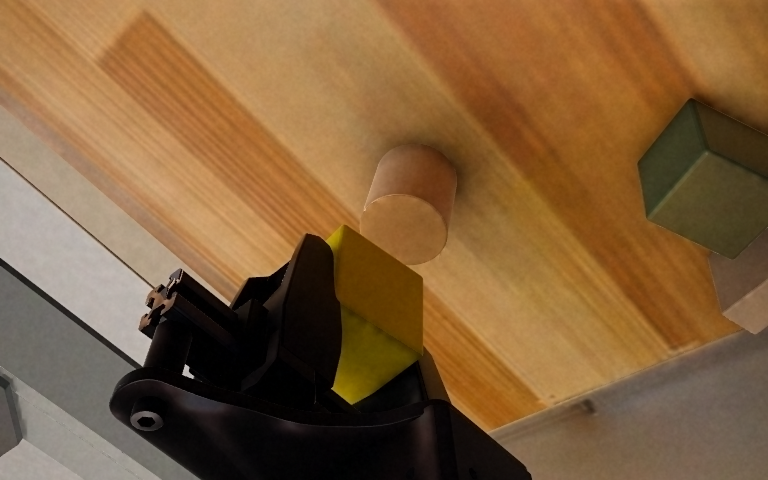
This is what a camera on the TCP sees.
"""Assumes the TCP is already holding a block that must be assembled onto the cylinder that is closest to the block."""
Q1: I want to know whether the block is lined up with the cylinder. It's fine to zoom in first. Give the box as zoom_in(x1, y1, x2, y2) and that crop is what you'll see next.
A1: zoom_in(160, 30, 570, 440)
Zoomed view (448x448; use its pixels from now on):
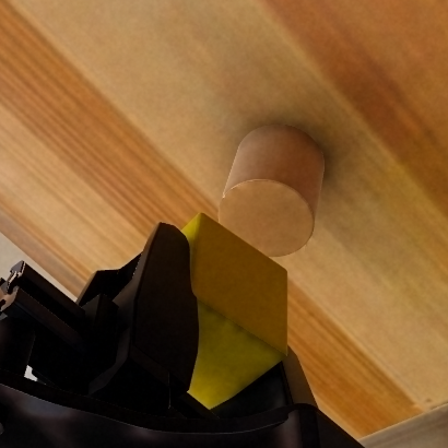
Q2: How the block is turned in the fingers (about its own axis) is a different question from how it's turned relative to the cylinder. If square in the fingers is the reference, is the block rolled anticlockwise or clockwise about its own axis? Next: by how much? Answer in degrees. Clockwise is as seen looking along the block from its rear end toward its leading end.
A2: Anticlockwise, 10 degrees
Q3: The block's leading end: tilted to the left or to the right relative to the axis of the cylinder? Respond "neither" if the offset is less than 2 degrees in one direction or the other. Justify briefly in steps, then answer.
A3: Leading end at (208, 274)
20 mm back along its center line: (201, 332)
If it were straight, that would be at (189, 331)
The difference has a component of 11.2 px to the right
At about 4.41 px/mm, that's 11.2 / 4.41 = 2.5 mm
Its rear end leans asin(2.5 / 20) = 7° that way, so its leading end points to the left
Answer: Left
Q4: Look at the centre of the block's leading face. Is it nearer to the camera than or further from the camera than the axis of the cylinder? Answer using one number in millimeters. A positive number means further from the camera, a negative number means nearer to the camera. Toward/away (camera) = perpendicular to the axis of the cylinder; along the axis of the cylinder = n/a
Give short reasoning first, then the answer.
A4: Leading end at (208, 274), cylinder at (265, 220)
Gap along the axis ≈ 35.2 mm
Pushed straight on, it lands at (234, 191)
Its miss has a component of 19.6 px nearer to the camera
Scale that way ≈ 2.8 px/mm
Offset = 19.6 / 2.8 = 7.0 mm
Answer: -7.0
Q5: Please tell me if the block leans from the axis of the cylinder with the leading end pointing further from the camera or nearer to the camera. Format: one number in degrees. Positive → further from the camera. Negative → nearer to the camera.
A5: 2
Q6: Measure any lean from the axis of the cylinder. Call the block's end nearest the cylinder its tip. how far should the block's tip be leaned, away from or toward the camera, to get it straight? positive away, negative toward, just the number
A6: -2°
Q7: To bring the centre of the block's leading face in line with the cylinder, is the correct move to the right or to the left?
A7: Right
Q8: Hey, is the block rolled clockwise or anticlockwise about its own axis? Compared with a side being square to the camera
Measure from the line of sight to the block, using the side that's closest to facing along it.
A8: Clockwise
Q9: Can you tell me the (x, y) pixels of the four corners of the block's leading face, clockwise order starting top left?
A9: (128, 278), (201, 208), (289, 269), (214, 331)
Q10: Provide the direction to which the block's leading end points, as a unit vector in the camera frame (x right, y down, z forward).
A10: [0.04, -0.62, 0.78]
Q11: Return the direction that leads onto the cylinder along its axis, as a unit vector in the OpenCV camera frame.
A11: [0.17, -0.61, 0.77]
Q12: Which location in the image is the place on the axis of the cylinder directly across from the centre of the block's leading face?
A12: (244, 305)
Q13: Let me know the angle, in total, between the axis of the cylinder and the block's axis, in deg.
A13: 8 degrees
